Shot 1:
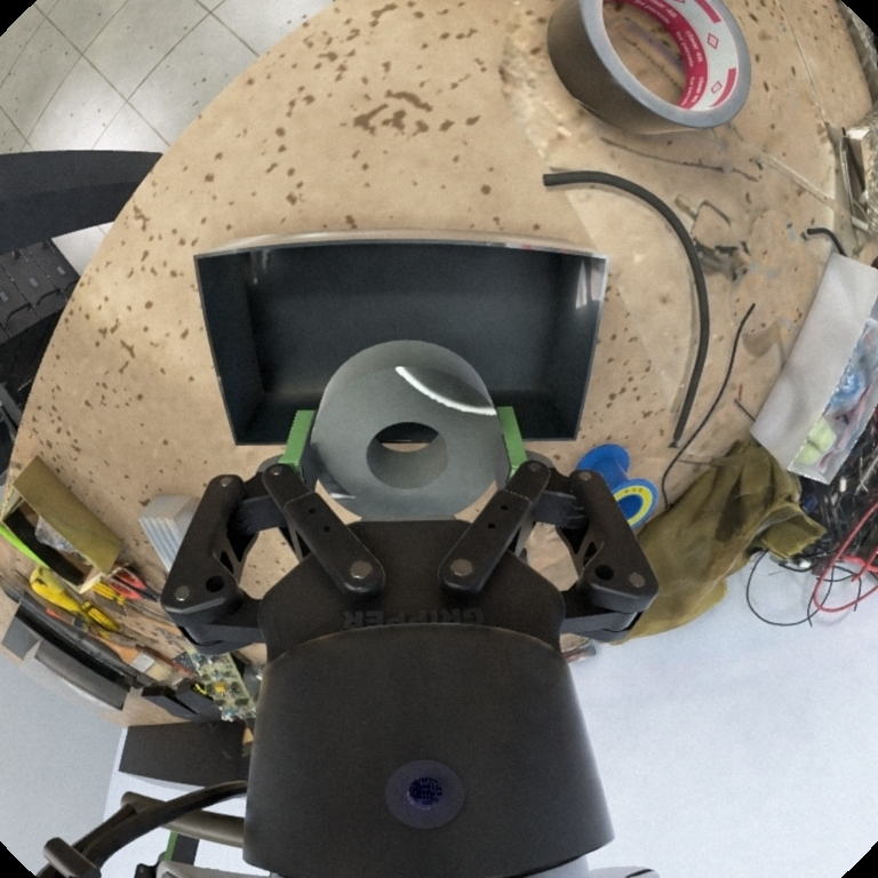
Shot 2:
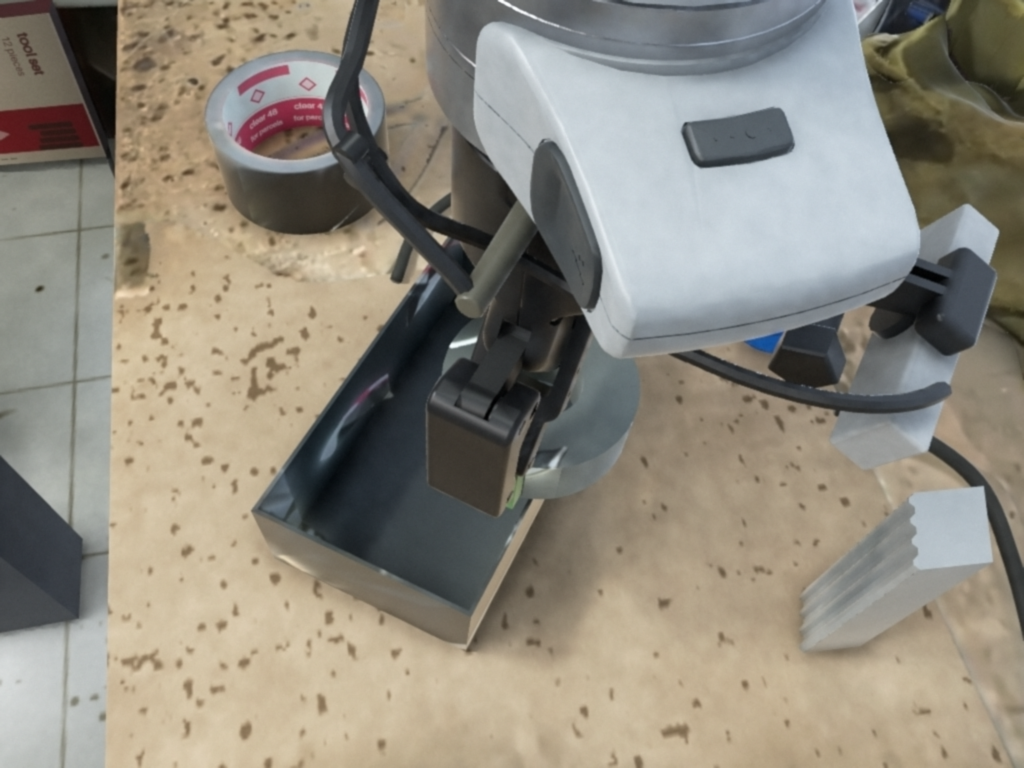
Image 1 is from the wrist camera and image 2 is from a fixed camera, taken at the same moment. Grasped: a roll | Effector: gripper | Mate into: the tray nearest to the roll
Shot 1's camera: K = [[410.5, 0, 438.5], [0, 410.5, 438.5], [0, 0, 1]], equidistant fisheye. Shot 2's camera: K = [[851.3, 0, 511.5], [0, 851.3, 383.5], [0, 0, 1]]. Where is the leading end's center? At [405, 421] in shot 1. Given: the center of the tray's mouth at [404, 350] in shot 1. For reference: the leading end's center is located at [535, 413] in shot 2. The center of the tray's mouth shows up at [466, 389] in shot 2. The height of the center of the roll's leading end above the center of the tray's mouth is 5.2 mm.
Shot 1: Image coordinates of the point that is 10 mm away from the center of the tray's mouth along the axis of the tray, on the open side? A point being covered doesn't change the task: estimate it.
[404, 359]

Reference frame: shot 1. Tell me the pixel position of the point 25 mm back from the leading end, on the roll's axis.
[407, 453]

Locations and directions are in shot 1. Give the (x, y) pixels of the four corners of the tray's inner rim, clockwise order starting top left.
[198, 257], [609, 258], [573, 438], [234, 444]

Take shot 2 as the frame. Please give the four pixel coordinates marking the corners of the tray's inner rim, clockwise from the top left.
[464, 217], [639, 290], [468, 616], [257, 508]

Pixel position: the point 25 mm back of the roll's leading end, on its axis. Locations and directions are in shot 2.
[540, 382]

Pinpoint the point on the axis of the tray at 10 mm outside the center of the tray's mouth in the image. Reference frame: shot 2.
[466, 377]

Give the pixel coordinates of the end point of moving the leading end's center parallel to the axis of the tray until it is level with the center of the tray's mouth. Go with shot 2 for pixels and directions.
[534, 419]

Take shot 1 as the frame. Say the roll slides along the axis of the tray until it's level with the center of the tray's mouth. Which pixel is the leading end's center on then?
[405, 416]

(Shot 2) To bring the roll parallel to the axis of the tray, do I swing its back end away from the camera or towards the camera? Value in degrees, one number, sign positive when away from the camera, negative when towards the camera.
0

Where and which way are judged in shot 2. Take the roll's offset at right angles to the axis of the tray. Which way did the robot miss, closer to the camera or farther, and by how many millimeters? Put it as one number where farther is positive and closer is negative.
-11.6 mm

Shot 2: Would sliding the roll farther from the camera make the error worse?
No

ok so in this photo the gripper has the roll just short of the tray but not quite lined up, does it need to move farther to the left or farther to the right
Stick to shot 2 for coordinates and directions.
farther to the left
